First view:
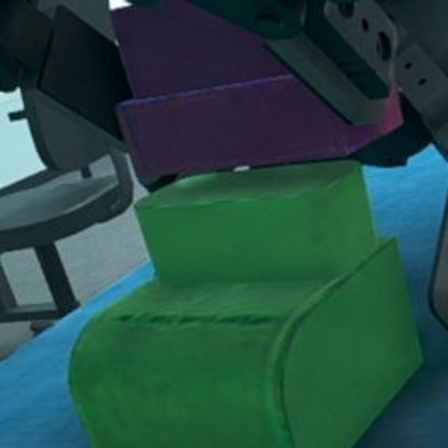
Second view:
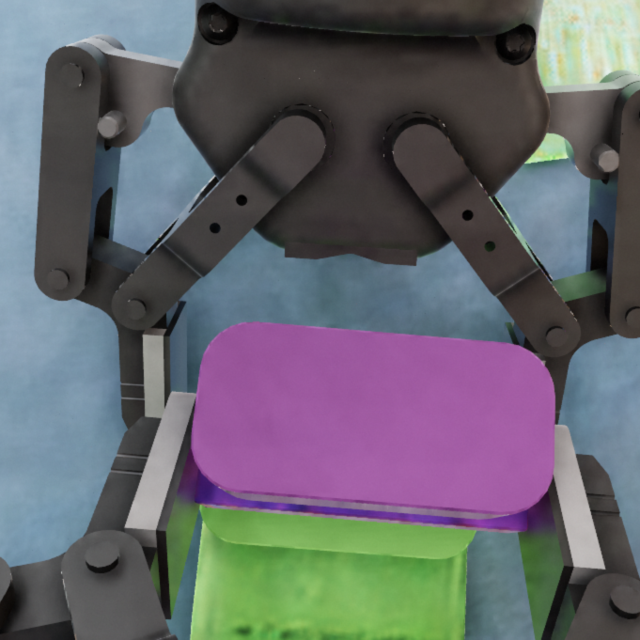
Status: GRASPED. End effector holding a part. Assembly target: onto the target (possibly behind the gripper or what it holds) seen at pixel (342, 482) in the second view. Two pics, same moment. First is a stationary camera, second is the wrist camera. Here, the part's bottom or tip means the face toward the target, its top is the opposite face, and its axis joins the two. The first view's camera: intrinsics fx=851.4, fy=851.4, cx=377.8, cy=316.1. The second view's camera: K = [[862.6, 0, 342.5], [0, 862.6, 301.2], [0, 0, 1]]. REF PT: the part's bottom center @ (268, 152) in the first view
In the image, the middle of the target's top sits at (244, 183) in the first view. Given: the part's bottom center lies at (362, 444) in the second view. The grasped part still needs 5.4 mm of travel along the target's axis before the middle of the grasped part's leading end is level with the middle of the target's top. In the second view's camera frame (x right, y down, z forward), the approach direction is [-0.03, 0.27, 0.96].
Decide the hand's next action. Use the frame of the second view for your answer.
Move the part 4.3 mm left and 7.8 mm down in the image. Then push it straight on.
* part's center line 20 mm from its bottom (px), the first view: (247, 74)
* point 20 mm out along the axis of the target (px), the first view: (223, 105)
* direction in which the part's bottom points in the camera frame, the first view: [0.21, 0.90, 0.38]
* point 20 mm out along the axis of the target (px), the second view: (344, 475)
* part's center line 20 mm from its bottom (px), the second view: (367, 432)
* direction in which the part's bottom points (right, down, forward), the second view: [-0.02, 0.27, 0.96]
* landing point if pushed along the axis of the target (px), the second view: (361, 446)
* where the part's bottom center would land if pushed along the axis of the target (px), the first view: (273, 172)
